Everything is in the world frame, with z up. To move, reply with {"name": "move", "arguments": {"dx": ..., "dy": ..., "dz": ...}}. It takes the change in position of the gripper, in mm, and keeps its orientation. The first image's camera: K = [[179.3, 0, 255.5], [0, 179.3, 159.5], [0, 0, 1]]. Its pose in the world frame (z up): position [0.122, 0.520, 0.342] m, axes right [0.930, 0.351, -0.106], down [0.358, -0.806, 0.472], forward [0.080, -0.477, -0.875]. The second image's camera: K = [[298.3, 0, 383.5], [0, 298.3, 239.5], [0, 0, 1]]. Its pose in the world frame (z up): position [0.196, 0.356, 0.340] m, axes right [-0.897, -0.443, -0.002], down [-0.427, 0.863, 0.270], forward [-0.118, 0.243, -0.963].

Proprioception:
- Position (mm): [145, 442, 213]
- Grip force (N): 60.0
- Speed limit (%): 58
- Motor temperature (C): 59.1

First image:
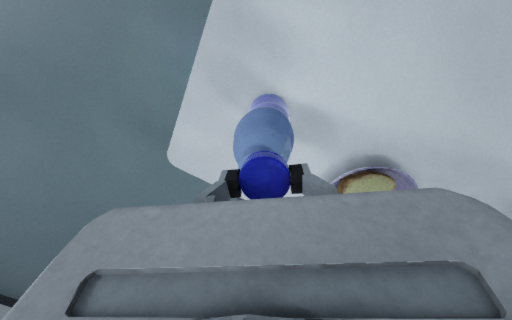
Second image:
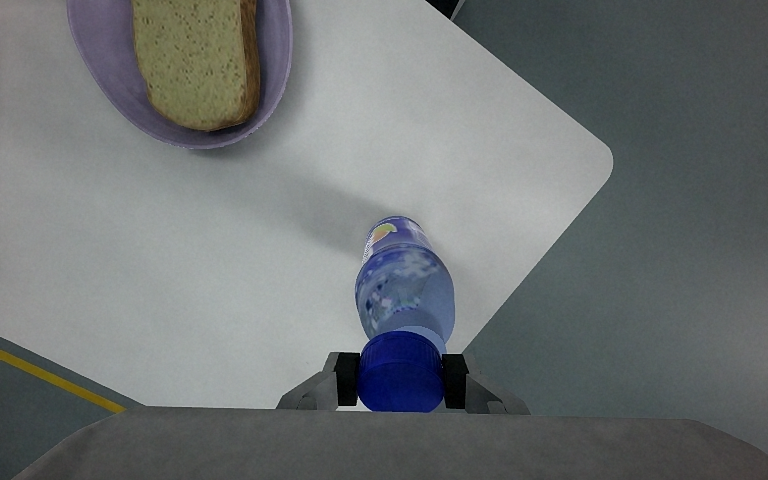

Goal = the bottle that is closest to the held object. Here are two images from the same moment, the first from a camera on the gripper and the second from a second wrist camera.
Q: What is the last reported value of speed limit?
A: 58%
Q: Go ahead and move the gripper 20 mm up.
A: {"name": "move", "arguments": {"dx": 0, "dy": 0, "dz": 20}}
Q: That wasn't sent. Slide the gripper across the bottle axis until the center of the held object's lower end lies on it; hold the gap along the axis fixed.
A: {"name": "move", "arguments": {"dx": -6, "dy": -4, "dz": 0}}
